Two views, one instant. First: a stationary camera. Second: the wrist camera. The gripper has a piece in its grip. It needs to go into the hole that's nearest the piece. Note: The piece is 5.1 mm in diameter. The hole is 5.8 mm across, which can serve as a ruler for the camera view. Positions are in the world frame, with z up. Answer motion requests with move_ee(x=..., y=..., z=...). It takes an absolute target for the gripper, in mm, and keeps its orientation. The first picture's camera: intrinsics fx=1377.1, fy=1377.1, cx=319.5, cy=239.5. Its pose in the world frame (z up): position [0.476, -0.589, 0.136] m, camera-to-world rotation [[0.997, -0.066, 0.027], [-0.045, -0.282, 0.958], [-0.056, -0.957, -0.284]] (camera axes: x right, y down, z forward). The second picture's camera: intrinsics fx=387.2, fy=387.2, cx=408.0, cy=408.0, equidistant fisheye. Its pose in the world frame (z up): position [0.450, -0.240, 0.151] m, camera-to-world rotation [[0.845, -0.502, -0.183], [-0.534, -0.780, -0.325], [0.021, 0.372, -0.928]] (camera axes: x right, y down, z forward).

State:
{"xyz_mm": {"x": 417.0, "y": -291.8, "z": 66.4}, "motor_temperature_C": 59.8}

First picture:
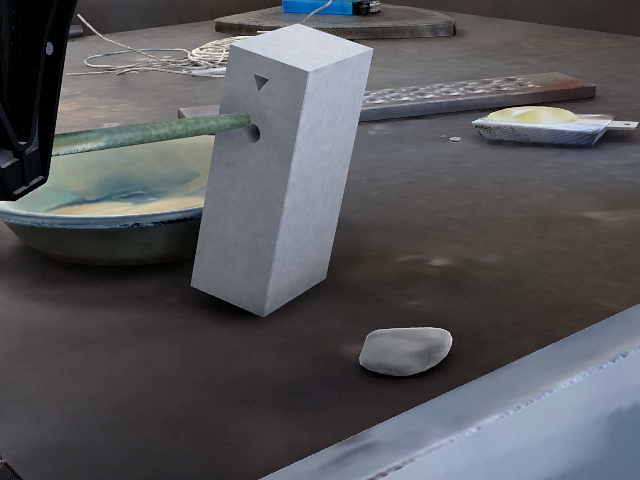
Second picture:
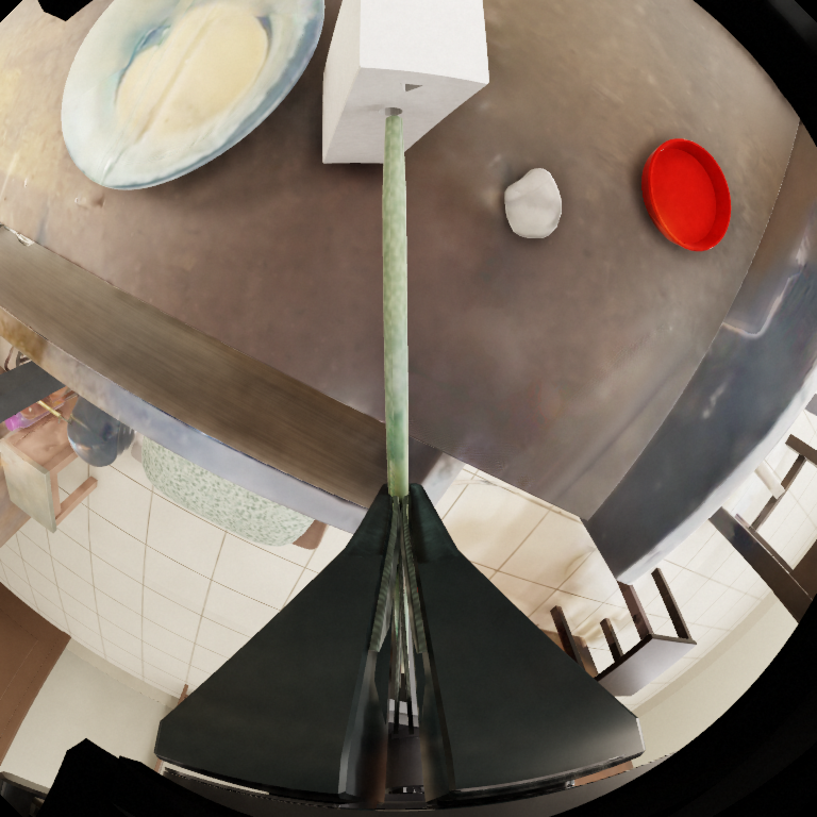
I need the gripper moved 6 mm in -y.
move_ee(x=417.0, y=-297.8, z=66.4)
